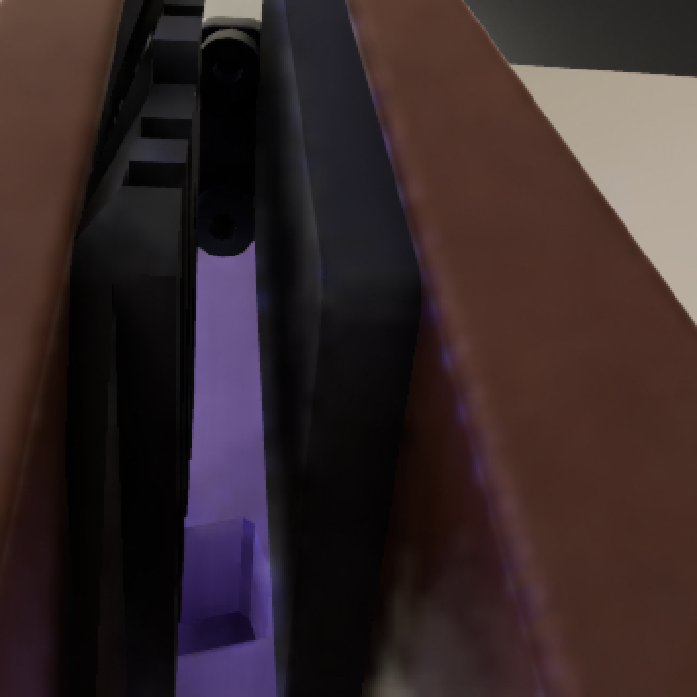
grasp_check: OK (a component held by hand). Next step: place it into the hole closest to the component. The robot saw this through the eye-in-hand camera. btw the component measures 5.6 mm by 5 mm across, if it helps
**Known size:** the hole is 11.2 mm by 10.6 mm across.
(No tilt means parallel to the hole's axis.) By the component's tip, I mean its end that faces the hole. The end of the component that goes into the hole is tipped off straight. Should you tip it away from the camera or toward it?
away
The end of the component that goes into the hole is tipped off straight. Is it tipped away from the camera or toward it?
toward
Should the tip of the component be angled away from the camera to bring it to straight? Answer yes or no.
yes
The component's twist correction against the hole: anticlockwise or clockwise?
The twist correction is anticlockwise.
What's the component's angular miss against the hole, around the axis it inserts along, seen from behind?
19 degrees clockwise
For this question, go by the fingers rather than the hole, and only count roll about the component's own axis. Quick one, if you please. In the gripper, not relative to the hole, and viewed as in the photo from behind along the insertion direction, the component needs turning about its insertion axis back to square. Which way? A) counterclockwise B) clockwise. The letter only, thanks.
A
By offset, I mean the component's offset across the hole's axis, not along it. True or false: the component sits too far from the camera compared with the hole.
True
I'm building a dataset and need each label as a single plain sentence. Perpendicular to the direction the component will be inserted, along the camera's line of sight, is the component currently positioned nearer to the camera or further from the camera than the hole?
It is positioned further from the camera.
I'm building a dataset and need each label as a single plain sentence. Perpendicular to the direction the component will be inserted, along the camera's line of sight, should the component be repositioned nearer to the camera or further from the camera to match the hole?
It should be repositioned nearer to the camera.
